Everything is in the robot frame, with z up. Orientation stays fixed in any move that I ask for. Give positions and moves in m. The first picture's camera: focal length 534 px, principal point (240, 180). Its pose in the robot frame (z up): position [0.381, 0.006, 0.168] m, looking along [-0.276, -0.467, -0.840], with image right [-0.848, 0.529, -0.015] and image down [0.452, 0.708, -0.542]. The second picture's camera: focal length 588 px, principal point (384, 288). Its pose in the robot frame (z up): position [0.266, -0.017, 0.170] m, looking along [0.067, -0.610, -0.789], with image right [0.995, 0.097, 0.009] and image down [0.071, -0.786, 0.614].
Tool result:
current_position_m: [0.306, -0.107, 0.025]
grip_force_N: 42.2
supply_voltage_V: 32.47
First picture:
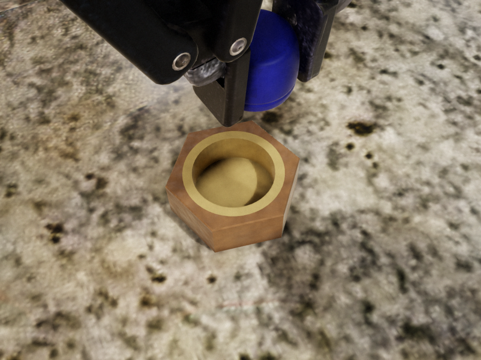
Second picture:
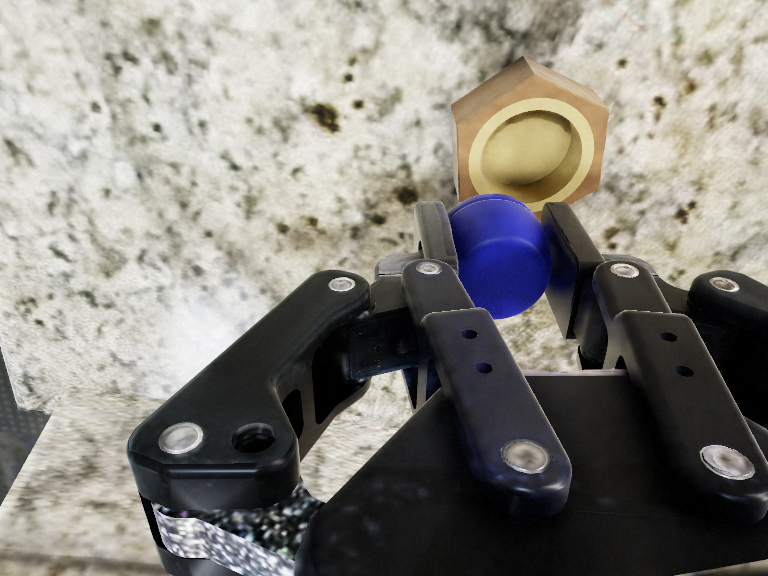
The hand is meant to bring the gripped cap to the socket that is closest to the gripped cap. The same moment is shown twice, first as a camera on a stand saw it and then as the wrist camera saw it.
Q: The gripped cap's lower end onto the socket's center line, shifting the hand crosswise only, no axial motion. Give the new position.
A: [0.323, -0.095, 0.025]

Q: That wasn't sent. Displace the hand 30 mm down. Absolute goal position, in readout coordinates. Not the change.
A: [0.306, -0.107, -0.005]
